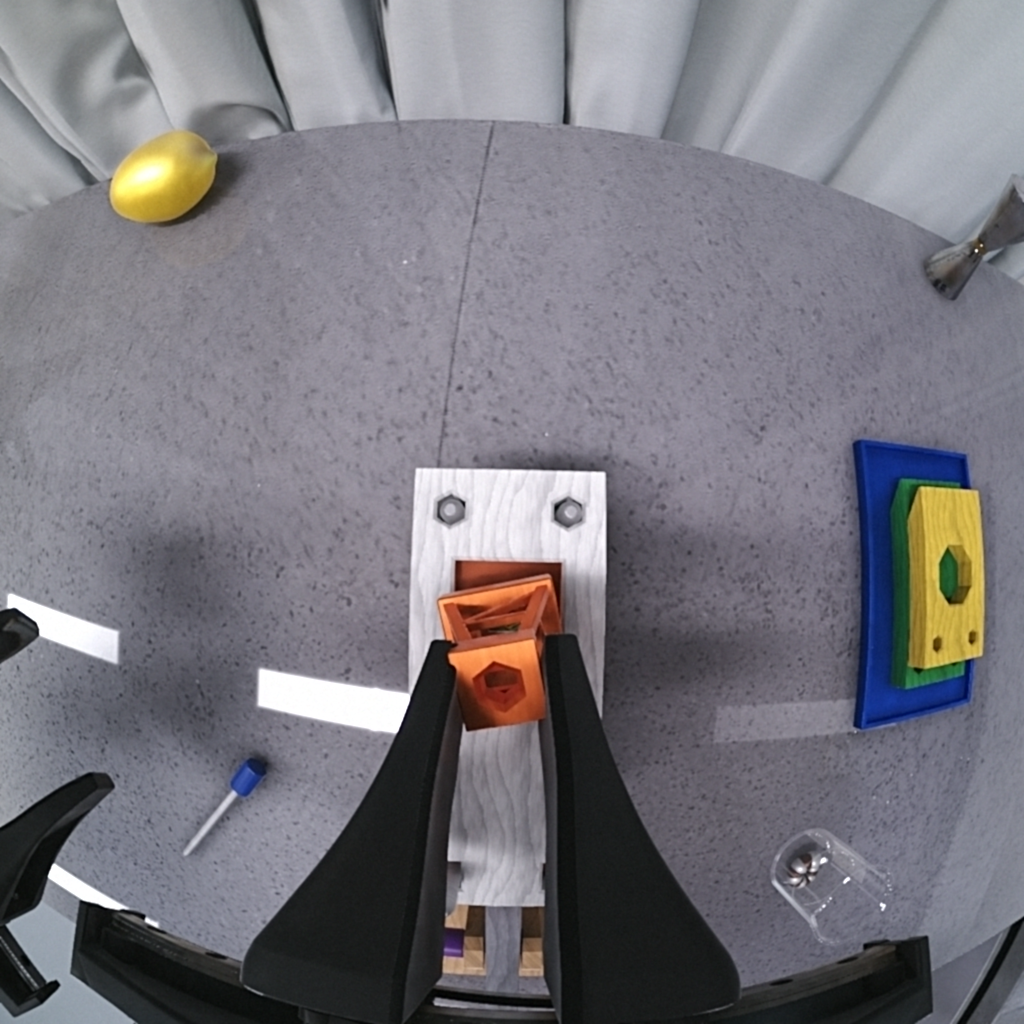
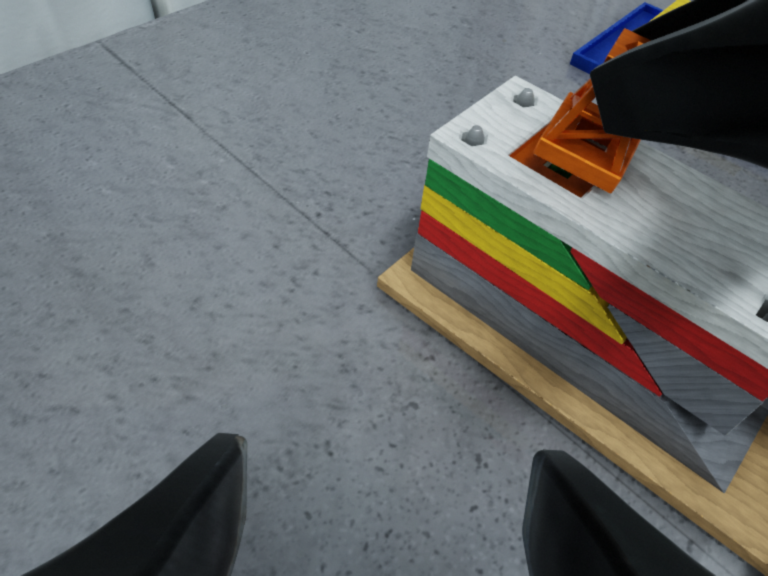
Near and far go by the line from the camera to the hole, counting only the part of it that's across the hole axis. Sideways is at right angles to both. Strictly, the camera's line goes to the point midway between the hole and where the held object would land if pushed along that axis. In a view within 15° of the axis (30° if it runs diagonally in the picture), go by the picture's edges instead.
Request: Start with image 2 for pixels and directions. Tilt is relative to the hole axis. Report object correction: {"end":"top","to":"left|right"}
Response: {"end":"top","to":"left"}
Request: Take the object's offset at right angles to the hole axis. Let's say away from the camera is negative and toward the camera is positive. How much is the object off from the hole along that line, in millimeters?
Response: +2 mm
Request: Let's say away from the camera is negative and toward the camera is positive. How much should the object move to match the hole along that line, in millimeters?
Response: -2 mm
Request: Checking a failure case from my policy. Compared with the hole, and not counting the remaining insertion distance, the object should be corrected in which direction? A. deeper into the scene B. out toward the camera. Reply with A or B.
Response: A
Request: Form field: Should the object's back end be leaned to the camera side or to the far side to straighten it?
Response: The back end should be leaned 3° to the far side.
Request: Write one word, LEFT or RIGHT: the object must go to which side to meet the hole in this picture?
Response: LEFT
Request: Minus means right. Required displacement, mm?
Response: 5 mm
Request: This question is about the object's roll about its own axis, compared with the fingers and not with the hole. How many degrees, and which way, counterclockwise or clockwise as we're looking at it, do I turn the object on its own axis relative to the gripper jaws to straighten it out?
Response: 12 degrees clockwise
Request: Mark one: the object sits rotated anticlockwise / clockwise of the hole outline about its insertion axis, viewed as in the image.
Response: anticlockwise
